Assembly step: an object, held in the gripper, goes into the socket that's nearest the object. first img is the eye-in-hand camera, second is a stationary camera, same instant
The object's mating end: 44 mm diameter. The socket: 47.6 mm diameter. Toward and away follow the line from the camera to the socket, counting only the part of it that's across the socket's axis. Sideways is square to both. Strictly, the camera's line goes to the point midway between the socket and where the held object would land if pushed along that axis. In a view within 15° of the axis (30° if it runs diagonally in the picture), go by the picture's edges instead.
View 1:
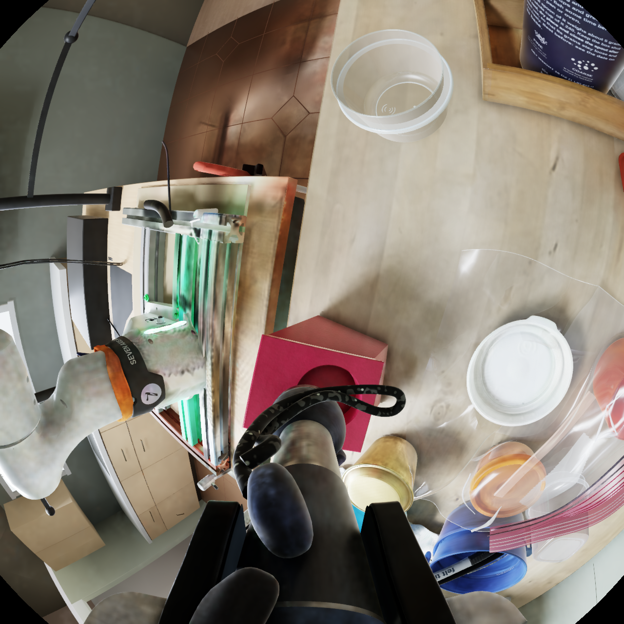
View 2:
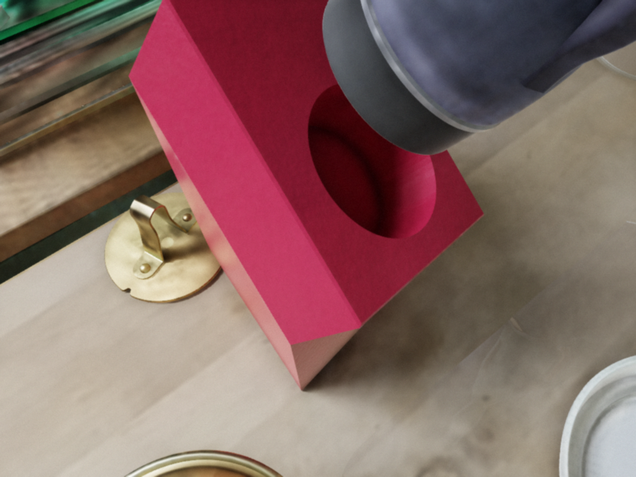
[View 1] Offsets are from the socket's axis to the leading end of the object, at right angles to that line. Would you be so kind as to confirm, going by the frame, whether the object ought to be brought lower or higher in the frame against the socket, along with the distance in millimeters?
Higher, 6.7 mm
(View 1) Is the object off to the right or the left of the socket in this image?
The left
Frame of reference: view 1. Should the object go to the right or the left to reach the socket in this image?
The right
